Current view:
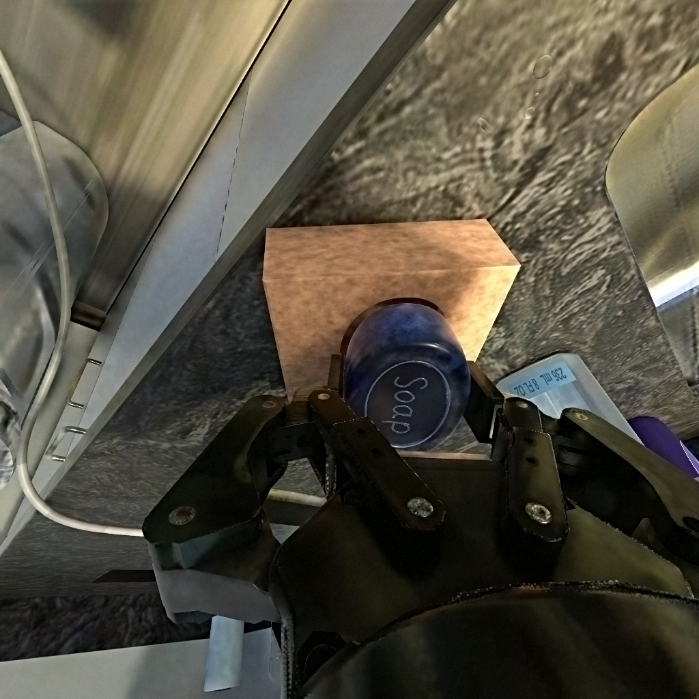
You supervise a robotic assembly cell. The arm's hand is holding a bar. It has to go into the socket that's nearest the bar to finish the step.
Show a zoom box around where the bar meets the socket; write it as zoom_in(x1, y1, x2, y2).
zoom_in(240, 220, 480, 460)
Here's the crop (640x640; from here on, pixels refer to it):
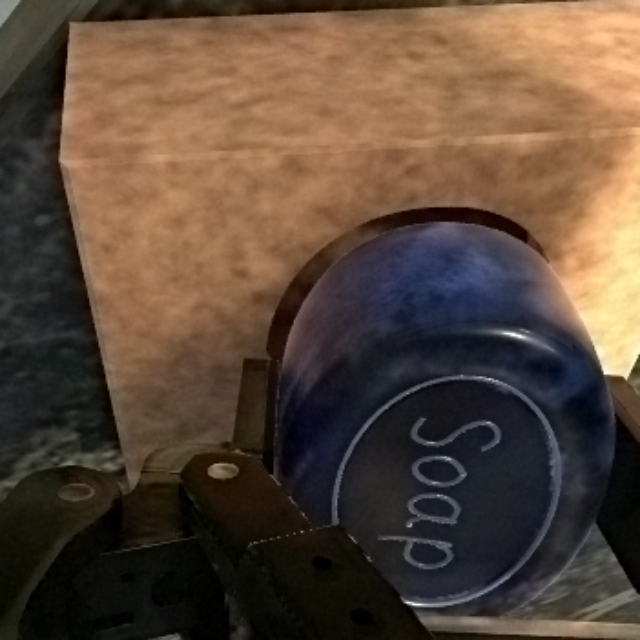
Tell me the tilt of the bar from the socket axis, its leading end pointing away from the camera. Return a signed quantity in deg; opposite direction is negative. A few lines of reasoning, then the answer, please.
Leading end at [423, 389]
20 mm back along its center line: [437, 464]
If it were straight, that would be at [448, 479]
The difference has a component of 14.4 px closer to the camera
At about 3.03 px/mm, that's 14.4 / 3.03 = 4.8 mm
Its tail end leans asin(4.8 / 20) = 14° that way, so its leading end points farther from the camera
Final answer: +14
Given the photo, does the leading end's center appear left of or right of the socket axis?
Right
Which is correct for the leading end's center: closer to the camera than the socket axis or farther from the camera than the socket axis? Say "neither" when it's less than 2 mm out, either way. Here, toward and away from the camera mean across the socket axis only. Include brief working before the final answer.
Leading end at [423, 389], socket at [407, 353]
Gap along the axis ≈ 13.5 mm
Pushed straight in, it lands at [409, 335]
Its miss has a component of 16.6 px closer to the camera
Scale that way ≈ 3.15 px/mm
Offset = 16.6 / 3.15 = 5.3 mm
Final answer: Closer
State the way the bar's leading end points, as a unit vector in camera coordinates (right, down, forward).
[0.00, -0.60, 0.80]
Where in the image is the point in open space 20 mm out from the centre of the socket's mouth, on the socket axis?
[428, 434]
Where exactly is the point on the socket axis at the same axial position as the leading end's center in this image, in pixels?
[421, 406]
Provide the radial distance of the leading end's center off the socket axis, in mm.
5.4 mm
